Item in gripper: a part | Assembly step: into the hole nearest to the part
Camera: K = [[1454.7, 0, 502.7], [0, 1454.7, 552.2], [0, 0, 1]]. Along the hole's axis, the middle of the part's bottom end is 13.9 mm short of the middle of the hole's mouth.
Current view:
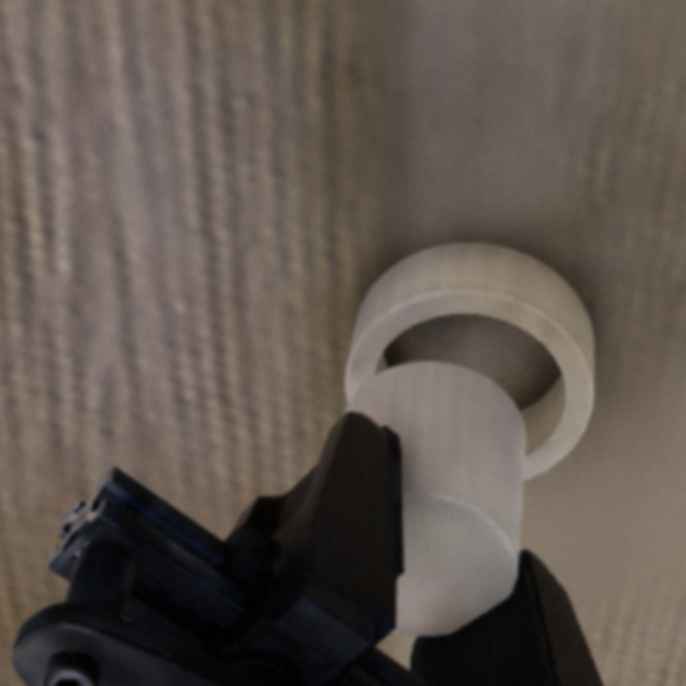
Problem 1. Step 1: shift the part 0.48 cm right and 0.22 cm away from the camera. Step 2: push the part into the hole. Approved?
Yes. It's already straight, so go ahead.
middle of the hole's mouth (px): (468, 396)
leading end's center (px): (434, 435)
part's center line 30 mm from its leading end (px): (416, 565)
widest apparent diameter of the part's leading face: 184 px
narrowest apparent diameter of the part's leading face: 142 px
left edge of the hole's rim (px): (371, 384)
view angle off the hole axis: 38°
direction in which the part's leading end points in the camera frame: [0.05, -0.68, 0.73]
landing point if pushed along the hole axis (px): (441, 382)
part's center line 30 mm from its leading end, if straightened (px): (417, 566)
